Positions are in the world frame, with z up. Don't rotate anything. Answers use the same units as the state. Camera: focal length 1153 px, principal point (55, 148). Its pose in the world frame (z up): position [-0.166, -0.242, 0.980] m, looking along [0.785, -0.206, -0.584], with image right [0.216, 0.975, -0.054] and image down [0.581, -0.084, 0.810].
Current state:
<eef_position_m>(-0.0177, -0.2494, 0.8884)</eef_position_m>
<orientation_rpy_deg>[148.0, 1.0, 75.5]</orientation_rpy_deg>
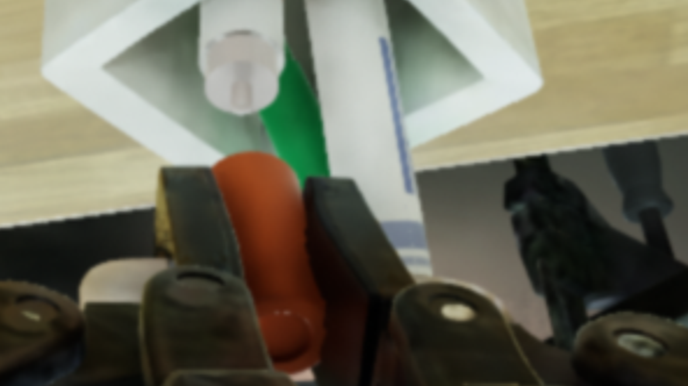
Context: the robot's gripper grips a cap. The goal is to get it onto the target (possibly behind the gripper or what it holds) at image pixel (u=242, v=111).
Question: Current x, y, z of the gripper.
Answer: (-0.0177, -0.2494, 0.8884)
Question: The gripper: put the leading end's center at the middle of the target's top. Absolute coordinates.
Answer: (-0.0180, -0.2496, 0.8726)
